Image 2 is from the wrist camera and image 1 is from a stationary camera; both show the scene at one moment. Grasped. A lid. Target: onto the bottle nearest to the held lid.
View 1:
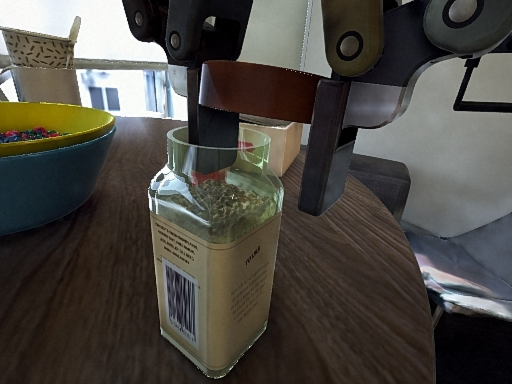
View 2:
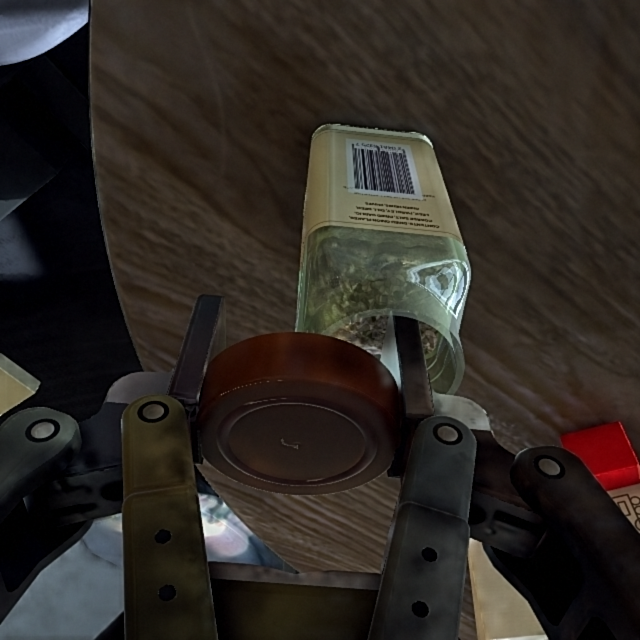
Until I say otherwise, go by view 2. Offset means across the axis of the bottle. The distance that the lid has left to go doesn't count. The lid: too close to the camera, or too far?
Too close
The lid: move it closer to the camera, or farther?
Farther
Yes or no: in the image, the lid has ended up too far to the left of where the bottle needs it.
Yes
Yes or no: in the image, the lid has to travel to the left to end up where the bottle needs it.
No
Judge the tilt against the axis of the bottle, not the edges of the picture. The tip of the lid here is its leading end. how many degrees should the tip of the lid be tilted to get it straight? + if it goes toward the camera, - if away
-8°
